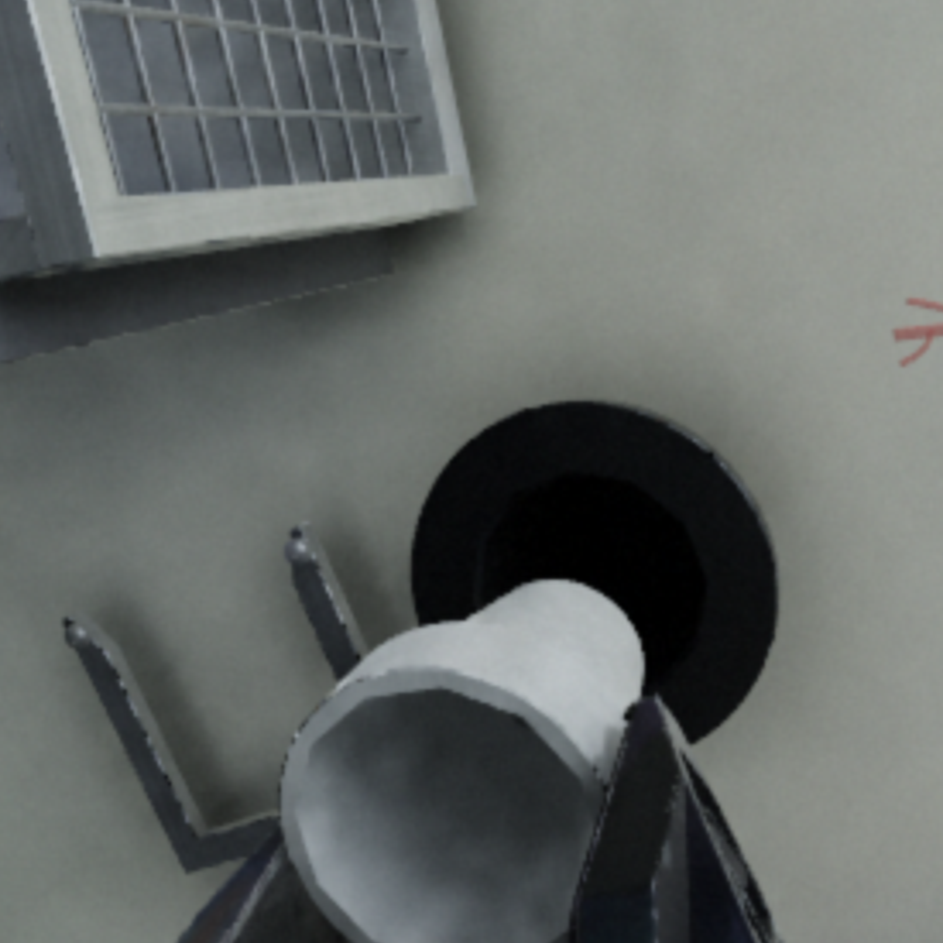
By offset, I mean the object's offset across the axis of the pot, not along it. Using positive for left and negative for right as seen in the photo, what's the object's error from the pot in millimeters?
-2.6 mm

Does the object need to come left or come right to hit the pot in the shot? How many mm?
Left, 2.6 mm

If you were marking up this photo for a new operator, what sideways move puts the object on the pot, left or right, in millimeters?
Left, 2.6 mm

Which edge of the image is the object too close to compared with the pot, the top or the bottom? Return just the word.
bottom

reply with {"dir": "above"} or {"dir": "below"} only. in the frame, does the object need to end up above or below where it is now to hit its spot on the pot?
{"dir": "above"}

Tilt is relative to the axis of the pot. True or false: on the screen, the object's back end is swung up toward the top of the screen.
False

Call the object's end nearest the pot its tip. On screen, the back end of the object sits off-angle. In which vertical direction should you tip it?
Up

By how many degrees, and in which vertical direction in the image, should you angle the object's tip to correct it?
3° down

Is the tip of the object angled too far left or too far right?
Too far left

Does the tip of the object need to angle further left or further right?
Further right

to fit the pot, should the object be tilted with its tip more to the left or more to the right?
right
